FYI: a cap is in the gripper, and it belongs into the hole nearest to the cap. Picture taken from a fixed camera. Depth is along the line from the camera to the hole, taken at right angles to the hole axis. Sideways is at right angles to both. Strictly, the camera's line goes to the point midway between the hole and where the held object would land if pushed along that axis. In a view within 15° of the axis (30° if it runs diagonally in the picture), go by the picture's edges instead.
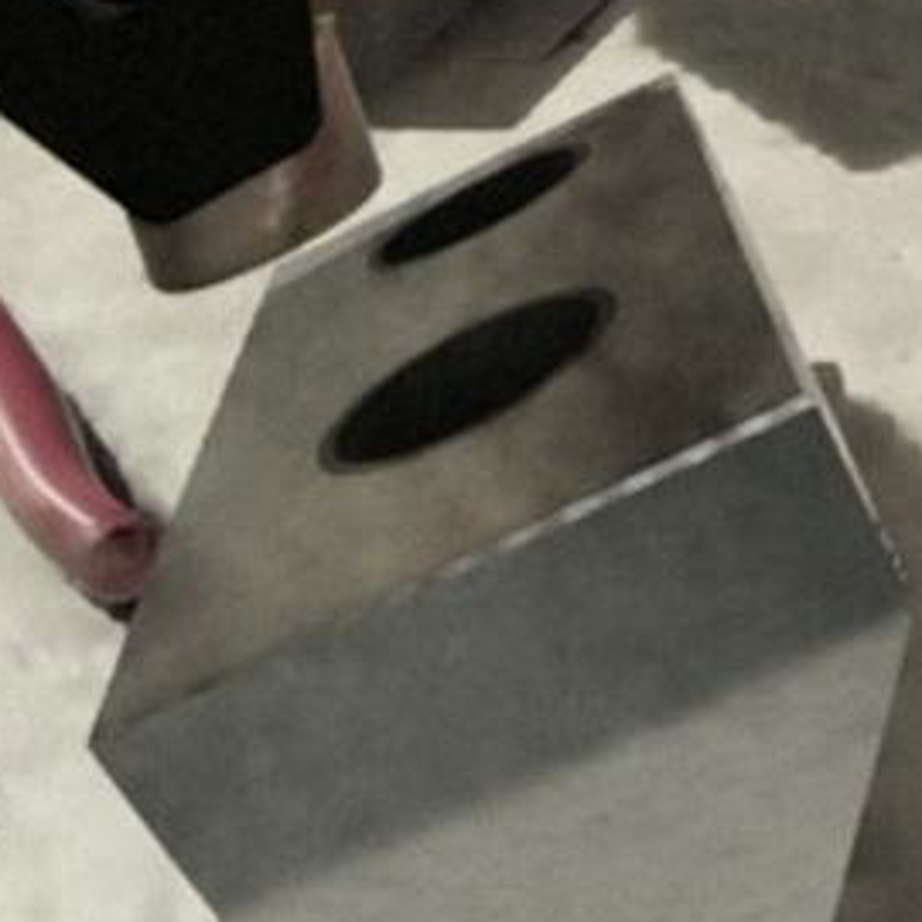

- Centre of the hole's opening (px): (464, 377)
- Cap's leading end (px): (270, 233)
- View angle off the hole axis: 72°
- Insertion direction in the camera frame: [0.40, 0.85, 0.35]
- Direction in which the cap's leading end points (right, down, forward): [0.33, 0.87, 0.37]
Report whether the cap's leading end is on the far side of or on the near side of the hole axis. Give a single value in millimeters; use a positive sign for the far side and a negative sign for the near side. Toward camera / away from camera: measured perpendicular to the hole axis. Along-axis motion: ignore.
-2
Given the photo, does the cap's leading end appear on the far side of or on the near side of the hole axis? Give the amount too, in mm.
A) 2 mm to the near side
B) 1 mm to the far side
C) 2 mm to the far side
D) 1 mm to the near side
A
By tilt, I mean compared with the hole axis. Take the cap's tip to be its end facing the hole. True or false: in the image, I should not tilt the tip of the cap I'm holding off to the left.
True
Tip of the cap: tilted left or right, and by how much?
Left by 3°
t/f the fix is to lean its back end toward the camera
false
